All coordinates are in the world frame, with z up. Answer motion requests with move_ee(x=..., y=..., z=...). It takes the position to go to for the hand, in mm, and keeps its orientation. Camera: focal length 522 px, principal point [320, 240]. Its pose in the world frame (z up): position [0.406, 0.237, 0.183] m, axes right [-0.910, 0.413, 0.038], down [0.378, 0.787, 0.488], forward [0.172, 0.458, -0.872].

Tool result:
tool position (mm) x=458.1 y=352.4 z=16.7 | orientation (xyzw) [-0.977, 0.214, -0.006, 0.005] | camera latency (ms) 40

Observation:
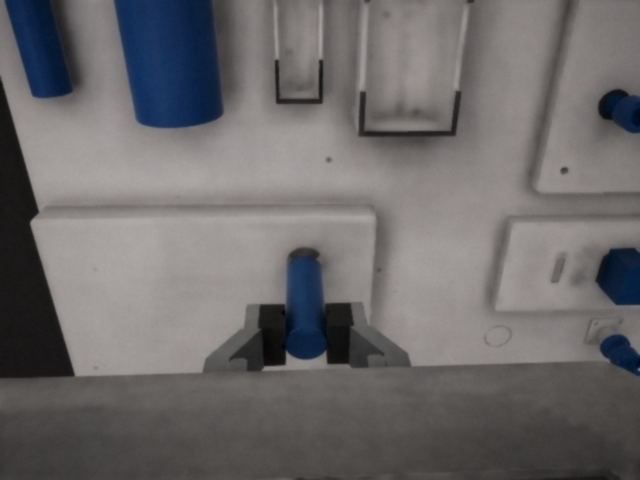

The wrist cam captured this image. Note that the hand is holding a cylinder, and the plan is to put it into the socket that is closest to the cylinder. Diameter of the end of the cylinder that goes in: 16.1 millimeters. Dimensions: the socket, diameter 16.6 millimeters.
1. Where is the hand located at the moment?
x=458.1 y=352.4 z=16.7
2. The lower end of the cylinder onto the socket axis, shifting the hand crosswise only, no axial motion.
move_ee(x=457.9, y=352.6, z=16.7)
